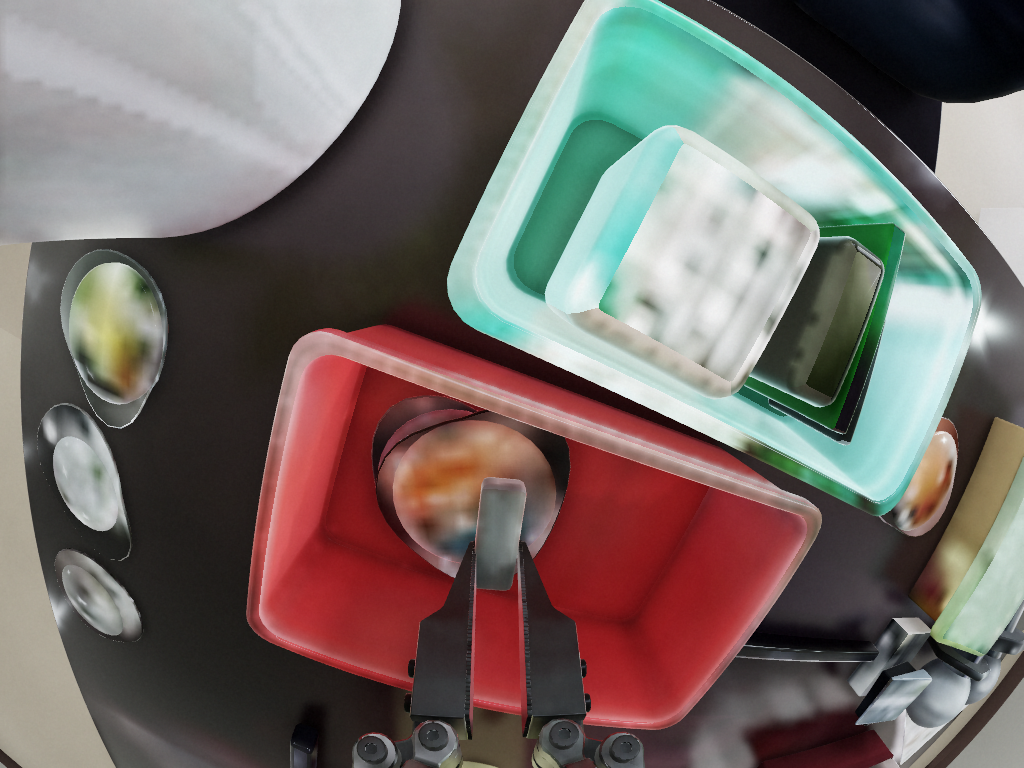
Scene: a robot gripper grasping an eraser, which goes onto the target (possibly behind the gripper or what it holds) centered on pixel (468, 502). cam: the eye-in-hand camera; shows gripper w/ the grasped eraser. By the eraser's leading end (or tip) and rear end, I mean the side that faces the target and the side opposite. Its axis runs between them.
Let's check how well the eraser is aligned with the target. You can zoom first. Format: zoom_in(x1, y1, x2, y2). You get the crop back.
zoom_in(380, 360, 640, 620)
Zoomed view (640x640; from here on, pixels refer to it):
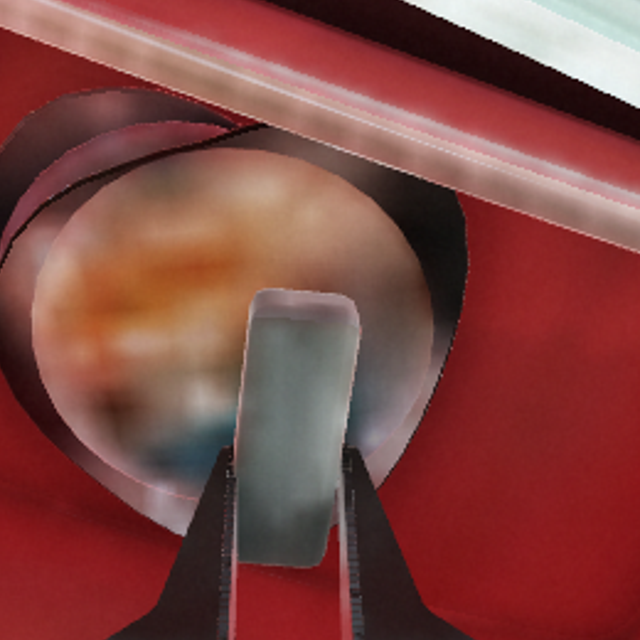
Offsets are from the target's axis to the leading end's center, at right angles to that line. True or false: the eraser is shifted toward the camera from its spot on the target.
False
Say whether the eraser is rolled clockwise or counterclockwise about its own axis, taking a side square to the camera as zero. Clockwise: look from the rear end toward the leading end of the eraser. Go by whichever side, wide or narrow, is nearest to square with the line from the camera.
clockwise
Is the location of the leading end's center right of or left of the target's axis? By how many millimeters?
right, 9.0 mm
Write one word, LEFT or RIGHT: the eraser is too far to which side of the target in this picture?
RIGHT
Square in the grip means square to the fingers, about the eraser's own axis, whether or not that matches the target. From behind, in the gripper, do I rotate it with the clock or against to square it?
against
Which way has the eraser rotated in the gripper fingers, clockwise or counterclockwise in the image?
Clockwise
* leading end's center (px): [288, 415]
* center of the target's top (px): [218, 350]
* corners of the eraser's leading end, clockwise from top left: [254, 281], [356, 291], [319, 534], [226, 526]
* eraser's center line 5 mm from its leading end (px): [289, 436]
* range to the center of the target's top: 15.6 cm
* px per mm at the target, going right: 7.5
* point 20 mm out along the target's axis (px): [212, 428]
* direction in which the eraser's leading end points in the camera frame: [-0.05, -0.22, 0.98]
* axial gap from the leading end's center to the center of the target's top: 13.0 mm
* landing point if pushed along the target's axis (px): [286, 365]
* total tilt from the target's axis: 1°
